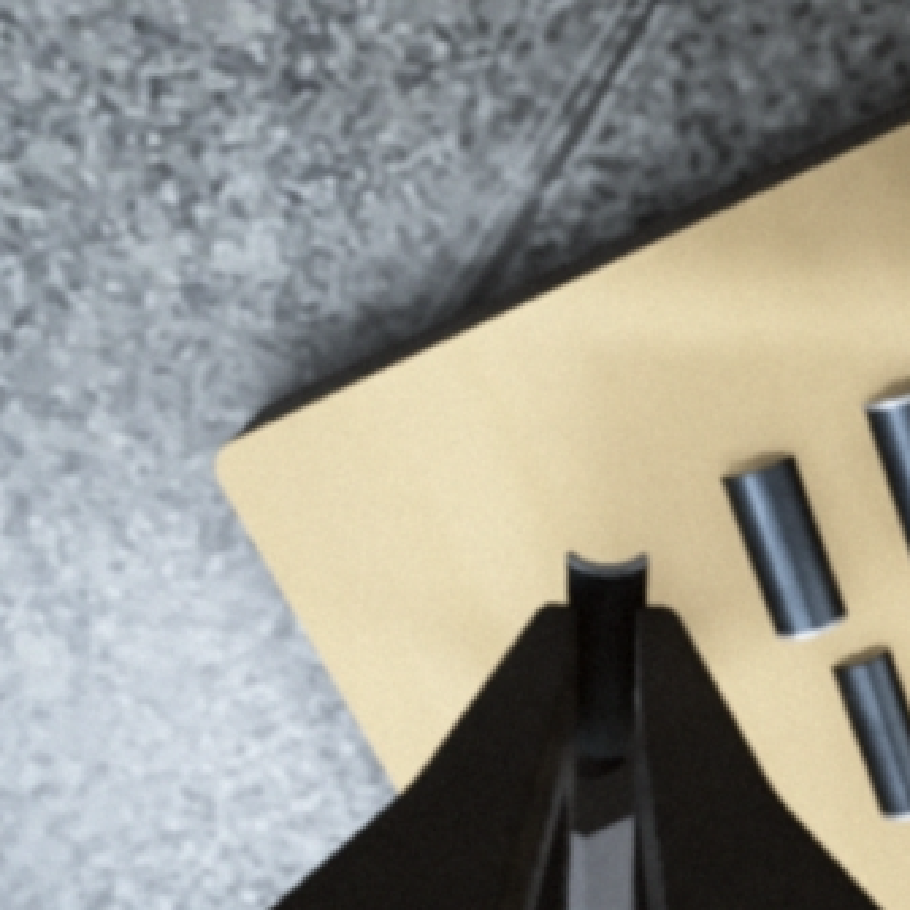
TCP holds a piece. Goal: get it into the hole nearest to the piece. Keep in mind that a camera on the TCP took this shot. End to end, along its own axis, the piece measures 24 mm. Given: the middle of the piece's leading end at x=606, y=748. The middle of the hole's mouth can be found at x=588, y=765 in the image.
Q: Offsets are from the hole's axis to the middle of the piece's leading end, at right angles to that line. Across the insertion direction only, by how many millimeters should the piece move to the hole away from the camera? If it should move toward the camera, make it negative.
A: +4.5 mm

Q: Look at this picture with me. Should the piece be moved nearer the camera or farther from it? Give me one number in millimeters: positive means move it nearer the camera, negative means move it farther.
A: -4.5 mm

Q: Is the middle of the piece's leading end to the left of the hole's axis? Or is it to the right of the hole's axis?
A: Right

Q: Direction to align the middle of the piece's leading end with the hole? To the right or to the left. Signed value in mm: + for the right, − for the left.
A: -1.7

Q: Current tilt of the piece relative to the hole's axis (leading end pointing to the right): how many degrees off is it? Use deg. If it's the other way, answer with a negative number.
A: 0
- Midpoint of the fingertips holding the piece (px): x=607, y=658
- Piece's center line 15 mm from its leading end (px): x=606, y=636
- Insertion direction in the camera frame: [0.00, 0.82, 0.57]
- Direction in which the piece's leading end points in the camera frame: [0.00, 0.82, 0.57]
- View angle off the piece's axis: 37°
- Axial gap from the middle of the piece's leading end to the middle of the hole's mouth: 8.3 mm
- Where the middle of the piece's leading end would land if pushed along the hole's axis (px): x=606, y=805
